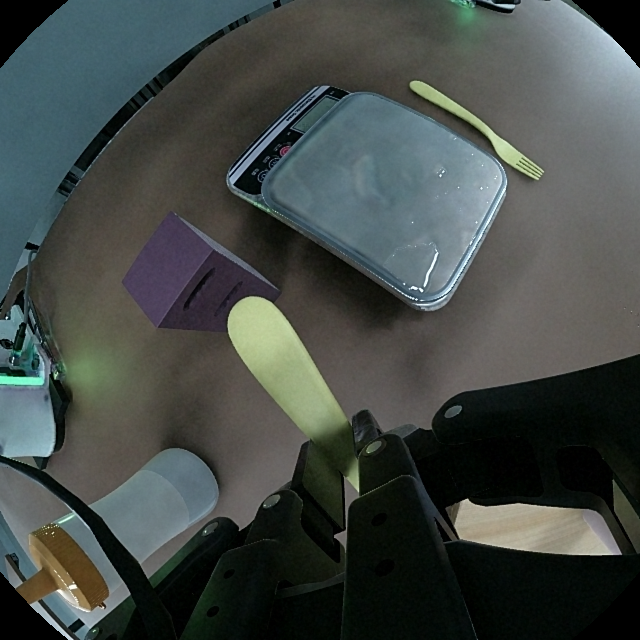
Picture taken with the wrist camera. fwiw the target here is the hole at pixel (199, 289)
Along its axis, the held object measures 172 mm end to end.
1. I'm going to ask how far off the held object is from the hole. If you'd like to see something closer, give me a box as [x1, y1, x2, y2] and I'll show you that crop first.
[140, 150, 450, 460]
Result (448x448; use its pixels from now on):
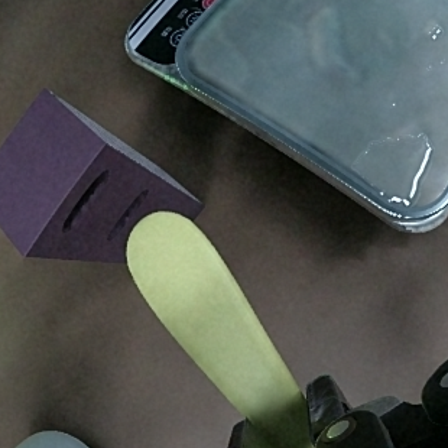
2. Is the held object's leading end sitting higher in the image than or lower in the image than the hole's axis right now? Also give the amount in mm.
higher, 8 mm
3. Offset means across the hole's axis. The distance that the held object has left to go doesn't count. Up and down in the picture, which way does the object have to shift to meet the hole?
Down
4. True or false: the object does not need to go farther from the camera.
False
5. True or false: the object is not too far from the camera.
True
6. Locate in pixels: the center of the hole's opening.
(85, 201)
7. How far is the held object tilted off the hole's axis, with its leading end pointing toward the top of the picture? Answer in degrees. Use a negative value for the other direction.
14
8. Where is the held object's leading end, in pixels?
(143, 219)
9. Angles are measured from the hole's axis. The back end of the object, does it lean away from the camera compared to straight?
Yes
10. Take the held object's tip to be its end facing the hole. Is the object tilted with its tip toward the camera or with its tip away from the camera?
It's tilted 8° with its tip toward the camera.
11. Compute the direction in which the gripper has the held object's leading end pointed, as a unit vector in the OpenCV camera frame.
[-0.57, -0.82, 0.05]
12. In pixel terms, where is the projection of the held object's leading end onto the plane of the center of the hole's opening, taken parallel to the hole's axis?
(94, 173)
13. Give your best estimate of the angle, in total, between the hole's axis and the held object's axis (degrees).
16 degrees
